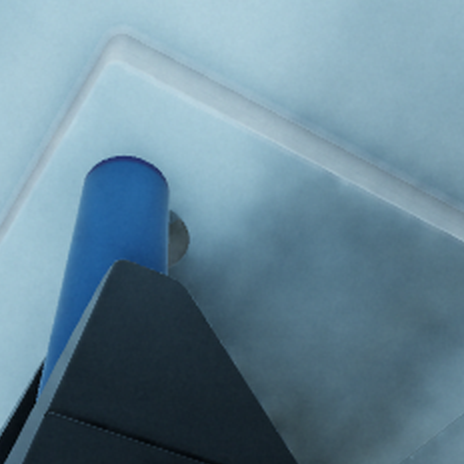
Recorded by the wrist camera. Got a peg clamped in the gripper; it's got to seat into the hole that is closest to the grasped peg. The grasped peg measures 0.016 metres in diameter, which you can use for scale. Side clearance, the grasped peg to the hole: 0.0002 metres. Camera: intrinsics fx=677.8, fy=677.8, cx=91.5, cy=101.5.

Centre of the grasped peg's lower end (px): (126, 190)
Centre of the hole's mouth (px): (145, 238)
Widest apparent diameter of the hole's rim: 86 px
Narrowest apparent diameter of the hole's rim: 67 px
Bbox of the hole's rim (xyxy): [102, 204, 188, 272]
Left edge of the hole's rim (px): (102, 234)
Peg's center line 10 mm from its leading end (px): (122, 224)
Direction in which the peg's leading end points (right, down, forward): [0.11, -0.47, 0.87]
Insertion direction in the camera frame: [0.11, -0.46, 0.88]
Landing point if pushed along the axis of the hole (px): (126, 187)
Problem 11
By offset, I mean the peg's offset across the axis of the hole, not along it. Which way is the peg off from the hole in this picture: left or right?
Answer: left
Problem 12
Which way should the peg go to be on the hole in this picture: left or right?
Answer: right
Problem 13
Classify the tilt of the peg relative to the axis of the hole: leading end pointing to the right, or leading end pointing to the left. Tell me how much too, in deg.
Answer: 0°
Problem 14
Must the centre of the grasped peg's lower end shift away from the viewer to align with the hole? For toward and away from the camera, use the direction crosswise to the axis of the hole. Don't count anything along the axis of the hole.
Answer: Yes
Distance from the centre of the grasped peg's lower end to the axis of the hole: 12.6 mm
